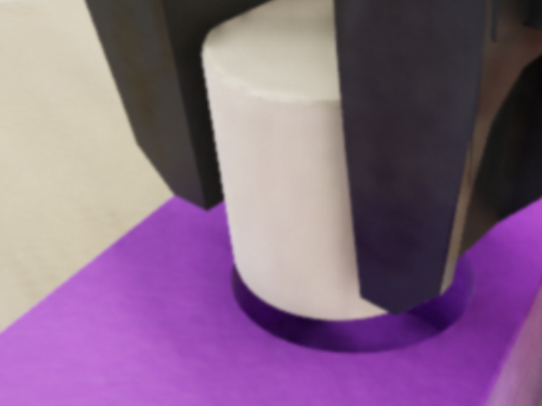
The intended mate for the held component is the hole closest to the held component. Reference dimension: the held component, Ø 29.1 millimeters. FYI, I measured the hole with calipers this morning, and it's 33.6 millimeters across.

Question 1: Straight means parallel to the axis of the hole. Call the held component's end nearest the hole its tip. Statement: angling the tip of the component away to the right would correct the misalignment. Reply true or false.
false
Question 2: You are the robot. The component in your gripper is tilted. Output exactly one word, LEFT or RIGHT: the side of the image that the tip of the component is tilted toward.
RIGHT
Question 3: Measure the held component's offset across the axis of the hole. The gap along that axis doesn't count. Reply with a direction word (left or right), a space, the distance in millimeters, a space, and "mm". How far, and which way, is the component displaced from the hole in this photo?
left 1 mm
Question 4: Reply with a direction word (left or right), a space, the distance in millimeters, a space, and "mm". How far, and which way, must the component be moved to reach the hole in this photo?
right 1 mm
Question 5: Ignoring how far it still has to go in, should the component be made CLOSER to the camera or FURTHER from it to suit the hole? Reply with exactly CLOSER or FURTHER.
FURTHER
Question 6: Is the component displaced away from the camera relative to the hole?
No
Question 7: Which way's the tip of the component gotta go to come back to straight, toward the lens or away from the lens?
Toward
